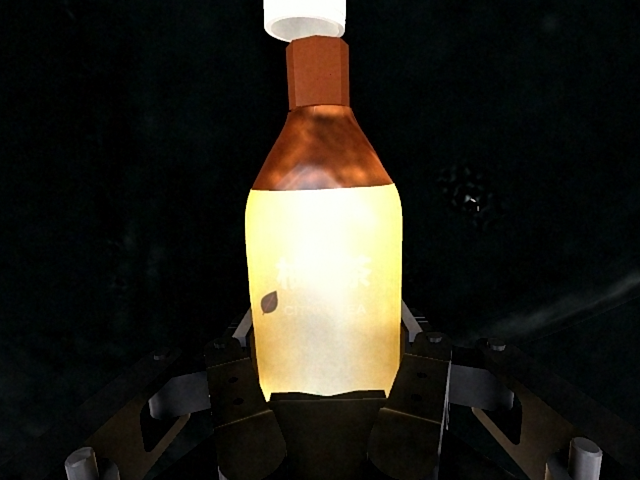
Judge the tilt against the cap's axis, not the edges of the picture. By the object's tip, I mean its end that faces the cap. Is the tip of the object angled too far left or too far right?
Too far left
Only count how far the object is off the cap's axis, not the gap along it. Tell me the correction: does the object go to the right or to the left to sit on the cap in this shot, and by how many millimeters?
To the left, 5 millimeters
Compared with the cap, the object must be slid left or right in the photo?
Left
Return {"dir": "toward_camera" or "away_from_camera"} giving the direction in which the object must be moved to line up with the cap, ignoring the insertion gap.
{"dir": "toward_camera"}
